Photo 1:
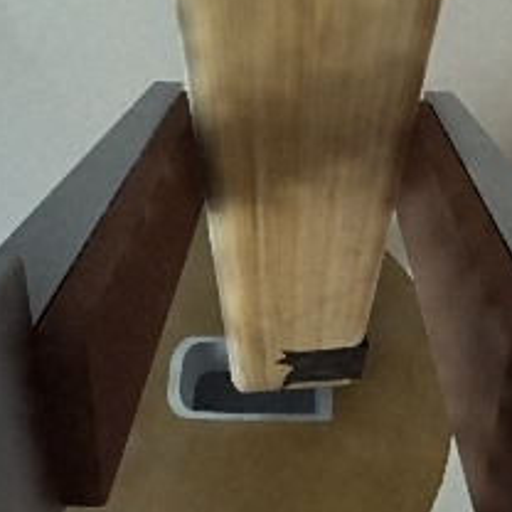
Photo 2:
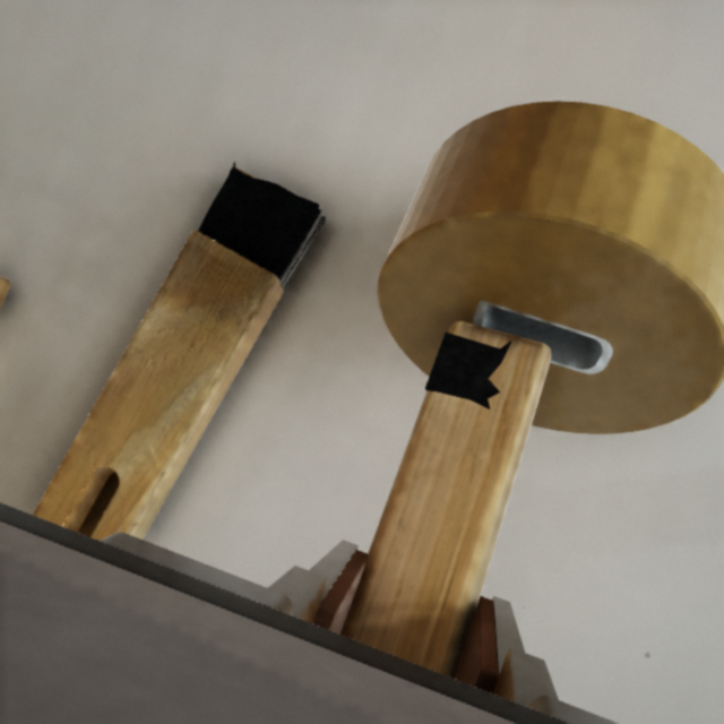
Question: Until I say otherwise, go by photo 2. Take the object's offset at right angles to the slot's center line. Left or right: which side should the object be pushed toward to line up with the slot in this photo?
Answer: right
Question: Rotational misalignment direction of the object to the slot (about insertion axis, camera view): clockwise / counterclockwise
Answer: counterclockwise
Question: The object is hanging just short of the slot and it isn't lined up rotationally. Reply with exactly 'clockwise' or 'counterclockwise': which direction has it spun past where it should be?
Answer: counterclockwise
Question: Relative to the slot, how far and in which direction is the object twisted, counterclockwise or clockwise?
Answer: It's twisted 5° counterclockwise.
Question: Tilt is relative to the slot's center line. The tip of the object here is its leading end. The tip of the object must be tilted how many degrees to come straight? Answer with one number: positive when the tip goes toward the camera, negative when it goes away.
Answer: -6°
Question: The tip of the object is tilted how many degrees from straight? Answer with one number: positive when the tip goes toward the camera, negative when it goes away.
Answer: +6°
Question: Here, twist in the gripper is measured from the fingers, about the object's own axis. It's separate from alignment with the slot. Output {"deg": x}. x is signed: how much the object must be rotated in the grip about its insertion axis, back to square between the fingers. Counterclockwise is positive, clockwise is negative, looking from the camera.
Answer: {"deg": -6}
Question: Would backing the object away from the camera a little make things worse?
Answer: Yes
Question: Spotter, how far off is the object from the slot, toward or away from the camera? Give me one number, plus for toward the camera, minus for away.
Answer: -1.2 mm
